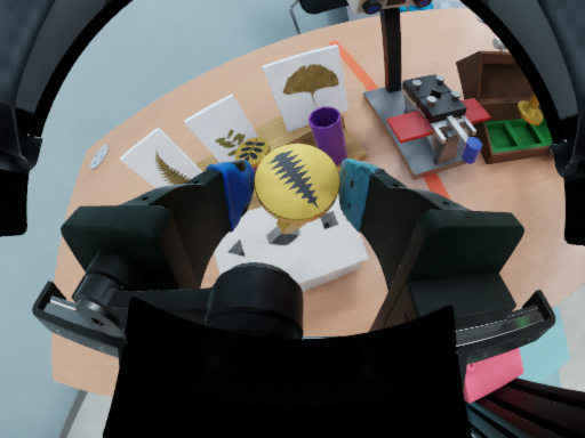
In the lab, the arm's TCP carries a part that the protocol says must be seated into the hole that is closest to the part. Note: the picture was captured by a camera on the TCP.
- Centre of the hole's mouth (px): (283, 234)
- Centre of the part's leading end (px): (296, 223)
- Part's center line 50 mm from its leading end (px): (296, 197)
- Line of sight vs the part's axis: 17°
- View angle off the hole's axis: 14°
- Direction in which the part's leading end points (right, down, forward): [0.01, 0.30, 0.95]
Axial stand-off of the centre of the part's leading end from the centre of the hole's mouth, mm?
Unclear when looking along the axis: probably 17 to 40 mm. A look from the side would help.
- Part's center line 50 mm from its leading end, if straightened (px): (298, 197)
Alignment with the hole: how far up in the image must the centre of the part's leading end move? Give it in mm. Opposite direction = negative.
0
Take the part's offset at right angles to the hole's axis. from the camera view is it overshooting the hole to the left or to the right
to the right
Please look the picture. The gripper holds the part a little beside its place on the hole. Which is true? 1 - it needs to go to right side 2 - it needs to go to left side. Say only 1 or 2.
2
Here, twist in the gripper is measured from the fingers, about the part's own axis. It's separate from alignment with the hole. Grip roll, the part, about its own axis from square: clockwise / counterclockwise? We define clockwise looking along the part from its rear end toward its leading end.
Counterclockwise
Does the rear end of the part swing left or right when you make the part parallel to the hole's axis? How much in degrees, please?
Right, 1°
